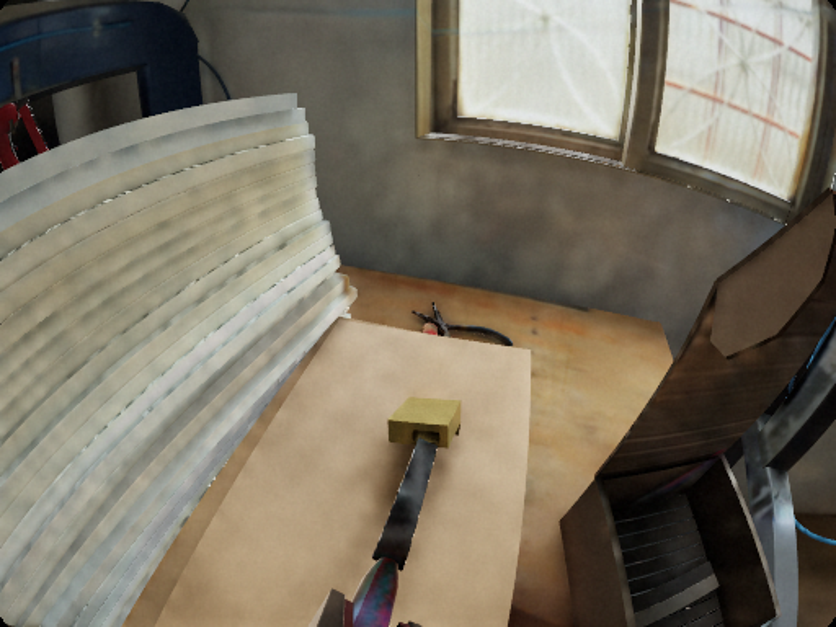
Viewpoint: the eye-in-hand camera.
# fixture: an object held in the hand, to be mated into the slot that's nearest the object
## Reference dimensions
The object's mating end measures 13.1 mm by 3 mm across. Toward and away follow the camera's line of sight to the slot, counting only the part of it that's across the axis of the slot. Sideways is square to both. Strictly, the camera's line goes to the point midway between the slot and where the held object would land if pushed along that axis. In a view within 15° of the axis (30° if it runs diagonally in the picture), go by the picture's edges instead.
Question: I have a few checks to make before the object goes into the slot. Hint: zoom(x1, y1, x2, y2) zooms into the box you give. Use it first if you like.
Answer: zoom(350, 360, 520, 530)
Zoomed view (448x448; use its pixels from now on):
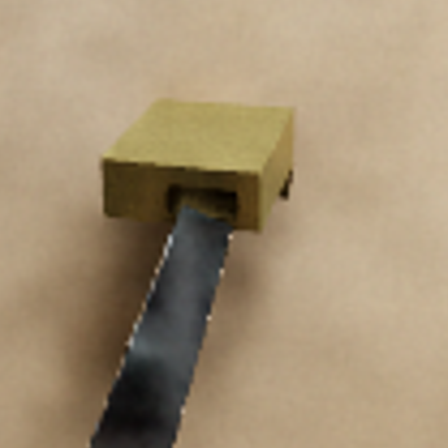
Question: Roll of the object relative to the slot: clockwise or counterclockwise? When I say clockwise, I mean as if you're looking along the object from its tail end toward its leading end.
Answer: Clockwise
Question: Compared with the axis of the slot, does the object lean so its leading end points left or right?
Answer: Left
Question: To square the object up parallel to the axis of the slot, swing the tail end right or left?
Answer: Left
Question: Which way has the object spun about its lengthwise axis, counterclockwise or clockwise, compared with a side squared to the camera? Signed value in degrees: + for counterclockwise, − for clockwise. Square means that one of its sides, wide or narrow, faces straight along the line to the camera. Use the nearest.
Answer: -9
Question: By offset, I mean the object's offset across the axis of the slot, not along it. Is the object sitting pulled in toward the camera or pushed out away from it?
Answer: Pushed out away from the camera, 2.9 mm.
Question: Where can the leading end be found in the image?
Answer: [206, 219]
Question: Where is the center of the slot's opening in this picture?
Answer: [201, 202]
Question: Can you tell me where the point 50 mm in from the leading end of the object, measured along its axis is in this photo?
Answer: [167, 342]
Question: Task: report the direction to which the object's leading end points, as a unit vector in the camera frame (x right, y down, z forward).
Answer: [0.17, -0.14, 0.98]
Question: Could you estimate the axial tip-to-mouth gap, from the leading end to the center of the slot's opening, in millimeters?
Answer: 0.9 mm
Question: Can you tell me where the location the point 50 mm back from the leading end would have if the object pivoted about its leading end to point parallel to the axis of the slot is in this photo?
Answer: [136, 331]
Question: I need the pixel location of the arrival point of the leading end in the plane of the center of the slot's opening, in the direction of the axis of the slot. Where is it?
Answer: [207, 217]
